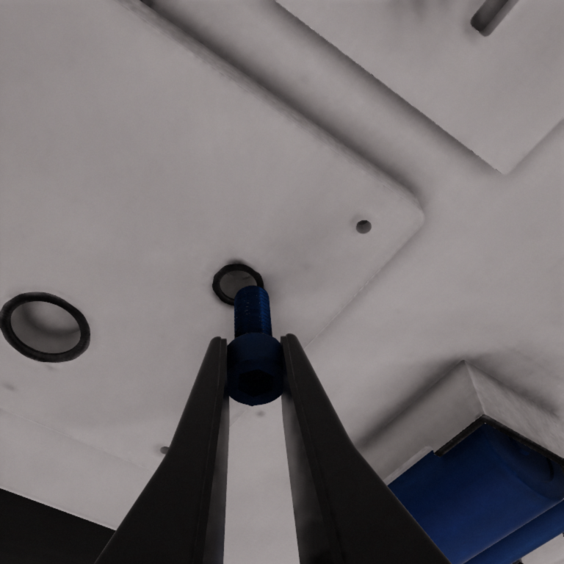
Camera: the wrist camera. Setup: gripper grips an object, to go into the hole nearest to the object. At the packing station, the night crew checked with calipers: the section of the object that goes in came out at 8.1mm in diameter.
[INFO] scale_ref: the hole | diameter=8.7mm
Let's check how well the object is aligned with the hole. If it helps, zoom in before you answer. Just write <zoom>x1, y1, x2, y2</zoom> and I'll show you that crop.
<zoom>150, 240, 330, 420</zoom>
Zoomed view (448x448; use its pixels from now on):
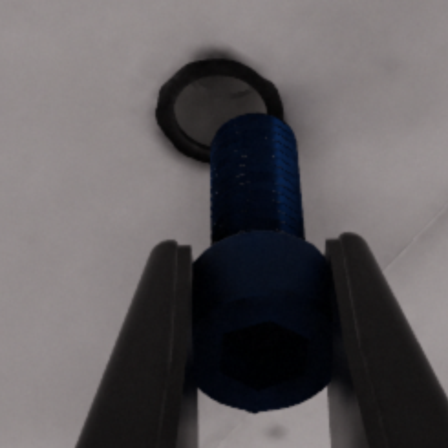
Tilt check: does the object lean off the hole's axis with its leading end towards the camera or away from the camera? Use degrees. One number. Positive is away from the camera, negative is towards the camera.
0.5
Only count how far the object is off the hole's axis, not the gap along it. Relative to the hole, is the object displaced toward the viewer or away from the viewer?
Away from the viewer
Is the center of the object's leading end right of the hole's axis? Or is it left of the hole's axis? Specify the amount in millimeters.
Right, 3.3 mm
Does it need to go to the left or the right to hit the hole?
left
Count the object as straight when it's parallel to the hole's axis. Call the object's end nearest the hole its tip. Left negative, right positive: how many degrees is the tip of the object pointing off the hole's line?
-3.8°
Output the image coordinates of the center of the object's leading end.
(253, 144)
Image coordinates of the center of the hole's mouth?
(220, 114)
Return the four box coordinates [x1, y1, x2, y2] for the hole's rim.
[173, 75, 266, 152]
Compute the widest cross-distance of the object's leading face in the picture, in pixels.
87 px
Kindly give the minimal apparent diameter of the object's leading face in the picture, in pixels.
70 px
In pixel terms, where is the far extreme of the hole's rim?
(217, 152)
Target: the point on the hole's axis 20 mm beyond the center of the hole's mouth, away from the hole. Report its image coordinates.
(206, 252)
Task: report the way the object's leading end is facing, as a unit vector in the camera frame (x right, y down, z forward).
[-0.07, -0.56, 0.82]
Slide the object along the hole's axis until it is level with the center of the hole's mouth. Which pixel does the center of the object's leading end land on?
(254, 133)
